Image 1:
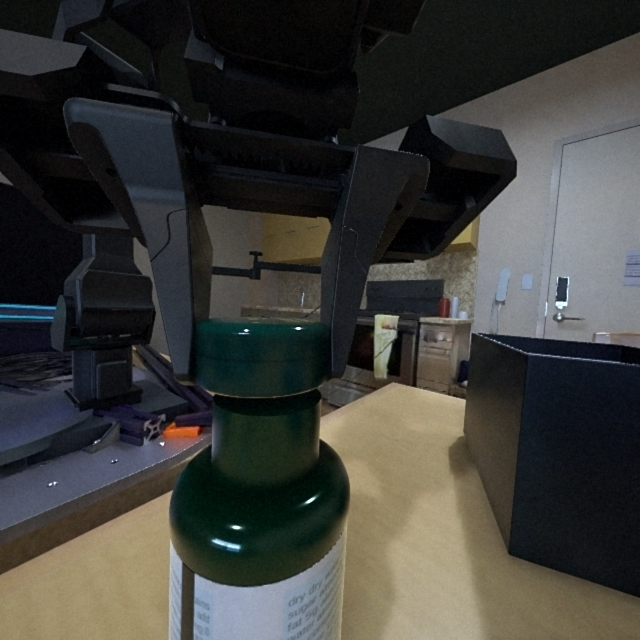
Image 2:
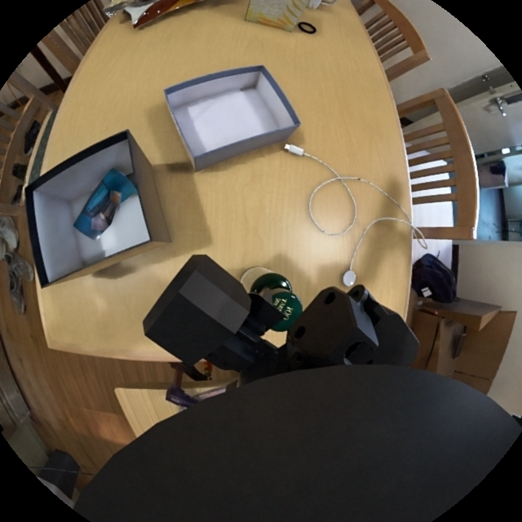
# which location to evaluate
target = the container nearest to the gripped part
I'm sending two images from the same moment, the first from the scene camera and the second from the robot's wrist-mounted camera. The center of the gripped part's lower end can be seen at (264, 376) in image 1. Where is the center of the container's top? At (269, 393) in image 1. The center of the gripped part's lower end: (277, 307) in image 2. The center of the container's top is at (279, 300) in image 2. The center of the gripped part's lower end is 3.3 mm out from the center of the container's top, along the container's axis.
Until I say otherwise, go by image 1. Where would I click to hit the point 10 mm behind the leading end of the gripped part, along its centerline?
(265, 345)

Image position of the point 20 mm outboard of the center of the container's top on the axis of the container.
(272, 326)

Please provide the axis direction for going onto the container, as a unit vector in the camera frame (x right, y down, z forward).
[-0.05, 1.00, 0.06]

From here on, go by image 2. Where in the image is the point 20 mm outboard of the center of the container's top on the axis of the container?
(286, 306)

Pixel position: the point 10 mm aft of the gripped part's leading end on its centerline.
(281, 310)

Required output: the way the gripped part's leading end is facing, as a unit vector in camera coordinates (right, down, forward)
[-0.25, -0.09, 0.97]

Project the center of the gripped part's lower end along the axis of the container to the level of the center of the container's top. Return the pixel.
(276, 306)

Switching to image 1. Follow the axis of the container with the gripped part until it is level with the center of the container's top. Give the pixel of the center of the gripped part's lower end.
(264, 386)

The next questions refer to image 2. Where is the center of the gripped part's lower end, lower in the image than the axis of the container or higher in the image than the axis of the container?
Lower

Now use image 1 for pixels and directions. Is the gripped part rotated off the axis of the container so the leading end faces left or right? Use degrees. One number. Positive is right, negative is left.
1

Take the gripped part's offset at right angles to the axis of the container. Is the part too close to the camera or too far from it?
Too far

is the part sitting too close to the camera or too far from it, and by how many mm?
too far from the camera, 6 mm
